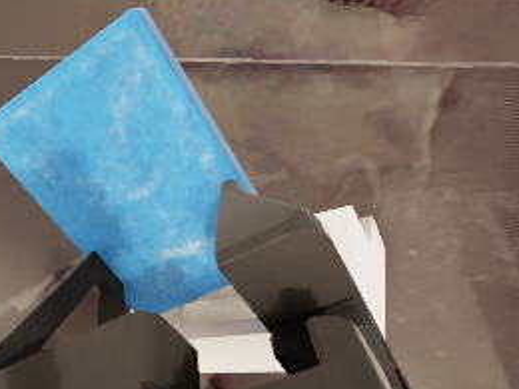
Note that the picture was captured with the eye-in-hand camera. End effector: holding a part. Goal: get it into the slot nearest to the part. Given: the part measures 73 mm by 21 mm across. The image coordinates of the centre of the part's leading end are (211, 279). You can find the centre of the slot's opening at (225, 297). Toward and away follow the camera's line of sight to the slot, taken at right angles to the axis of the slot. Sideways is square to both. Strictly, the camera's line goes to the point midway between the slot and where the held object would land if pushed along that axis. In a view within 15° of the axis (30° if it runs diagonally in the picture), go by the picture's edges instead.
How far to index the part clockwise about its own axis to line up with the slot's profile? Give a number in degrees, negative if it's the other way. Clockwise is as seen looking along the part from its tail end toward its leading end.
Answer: 18
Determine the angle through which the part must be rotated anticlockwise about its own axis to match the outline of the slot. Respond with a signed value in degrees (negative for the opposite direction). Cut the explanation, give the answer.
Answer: -18
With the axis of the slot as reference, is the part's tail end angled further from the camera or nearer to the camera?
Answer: further
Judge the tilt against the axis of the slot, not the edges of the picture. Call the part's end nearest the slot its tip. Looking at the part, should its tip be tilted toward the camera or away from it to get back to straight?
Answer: away
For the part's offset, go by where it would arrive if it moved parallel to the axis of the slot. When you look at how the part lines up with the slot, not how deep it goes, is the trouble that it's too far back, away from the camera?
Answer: No
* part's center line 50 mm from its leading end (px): (149, 195)
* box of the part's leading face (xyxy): [143, 233, 290, 323]
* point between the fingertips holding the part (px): (168, 223)
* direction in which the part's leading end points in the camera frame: [0.54, 0.76, 0.36]
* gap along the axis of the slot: 15.7 mm
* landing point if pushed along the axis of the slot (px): (227, 300)
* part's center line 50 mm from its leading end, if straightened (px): (147, 200)
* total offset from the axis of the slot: 2.3 mm
